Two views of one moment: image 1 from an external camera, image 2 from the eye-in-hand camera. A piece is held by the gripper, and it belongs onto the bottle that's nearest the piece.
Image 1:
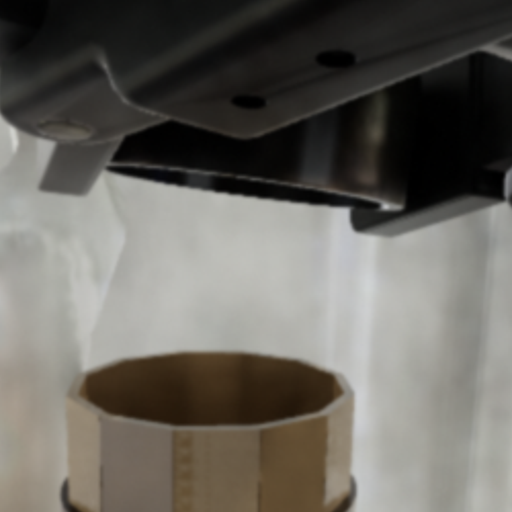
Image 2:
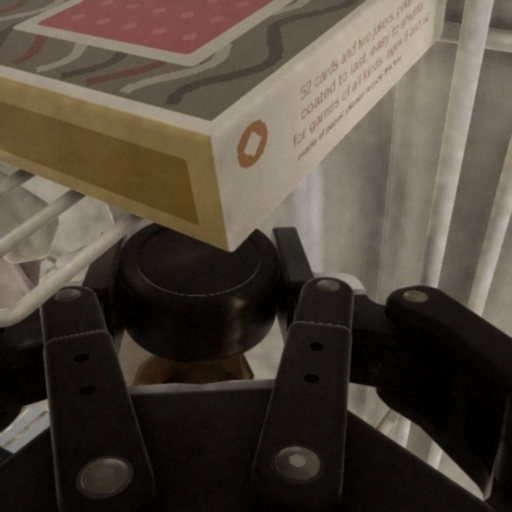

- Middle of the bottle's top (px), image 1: (214, 383)
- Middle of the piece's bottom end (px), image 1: (248, 189)
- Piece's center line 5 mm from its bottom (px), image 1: (252, 153)
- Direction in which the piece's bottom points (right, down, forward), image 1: [-0.13, 0.99, 0.09]
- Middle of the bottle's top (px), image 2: (191, 383)
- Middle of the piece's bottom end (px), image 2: (199, 307)
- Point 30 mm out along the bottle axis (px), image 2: (175, 319)
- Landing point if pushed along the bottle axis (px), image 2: (211, 362)
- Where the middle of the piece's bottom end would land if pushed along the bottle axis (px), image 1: (244, 366)
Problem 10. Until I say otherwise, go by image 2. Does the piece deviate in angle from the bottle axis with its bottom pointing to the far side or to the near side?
Near side
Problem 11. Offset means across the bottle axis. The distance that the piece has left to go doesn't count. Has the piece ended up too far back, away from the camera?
Yes
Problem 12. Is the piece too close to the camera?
No.
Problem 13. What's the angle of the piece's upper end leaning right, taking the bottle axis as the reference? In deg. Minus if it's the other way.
8
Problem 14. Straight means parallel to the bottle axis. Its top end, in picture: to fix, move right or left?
left
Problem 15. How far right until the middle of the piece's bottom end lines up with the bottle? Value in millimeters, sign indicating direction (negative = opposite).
-7
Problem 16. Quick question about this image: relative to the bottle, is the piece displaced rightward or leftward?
It's displaced rightward.
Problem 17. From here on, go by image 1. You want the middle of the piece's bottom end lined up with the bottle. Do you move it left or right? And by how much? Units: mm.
Left, 4 mm
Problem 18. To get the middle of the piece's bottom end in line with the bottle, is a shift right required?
No
